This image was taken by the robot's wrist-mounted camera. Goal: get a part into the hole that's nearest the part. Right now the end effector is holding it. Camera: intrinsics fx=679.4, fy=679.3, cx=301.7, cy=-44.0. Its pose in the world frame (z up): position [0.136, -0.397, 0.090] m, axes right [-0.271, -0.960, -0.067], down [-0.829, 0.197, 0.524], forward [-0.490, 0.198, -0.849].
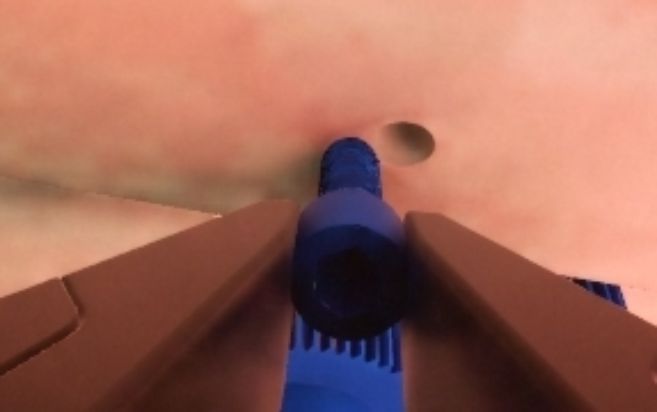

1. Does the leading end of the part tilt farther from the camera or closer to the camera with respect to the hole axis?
Farther
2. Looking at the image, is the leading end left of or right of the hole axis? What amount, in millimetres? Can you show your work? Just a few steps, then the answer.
Leading end at (350, 165), hole at (402, 145)
Gap along the axis ≈ 3.6 mm
Pushed straight in, it lands at (350, 145)
Its miss has a component of 51.9 px left
Scale that way ≈ 7.03 px/mm
Offset = 51.9 / 7.03 = 7.4 mm
=> Left, 7.4 mm
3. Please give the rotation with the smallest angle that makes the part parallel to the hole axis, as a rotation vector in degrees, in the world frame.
[-6, -24, 0]
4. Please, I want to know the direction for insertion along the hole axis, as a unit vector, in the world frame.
[0.00, 0.00, -1.00]
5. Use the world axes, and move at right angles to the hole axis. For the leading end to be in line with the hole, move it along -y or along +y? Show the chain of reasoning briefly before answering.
Move right ≈ 7.4 mm, along [-0.19, -0.98, 0.00]
Move farther from the camera ≈ 0.1 mm, along [-0.98, 0.19, 0.00]
y: 7.4 × -0.98 + 0.1 × 0.19 = -7.2 mm
=> -y
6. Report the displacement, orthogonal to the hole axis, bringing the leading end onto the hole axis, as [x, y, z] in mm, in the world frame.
[-1.6, -7.2, 0.0]
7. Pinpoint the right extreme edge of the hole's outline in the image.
(434, 145)
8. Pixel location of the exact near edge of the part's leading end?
(348, 136)
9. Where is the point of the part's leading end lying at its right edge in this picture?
(379, 164)
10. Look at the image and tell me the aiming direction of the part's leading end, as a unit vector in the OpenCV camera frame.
[0.07, -0.12, 0.99]
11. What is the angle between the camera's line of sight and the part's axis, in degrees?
24 degrees
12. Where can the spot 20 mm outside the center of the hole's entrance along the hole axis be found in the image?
(412, 275)
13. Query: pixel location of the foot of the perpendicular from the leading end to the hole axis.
(403, 165)
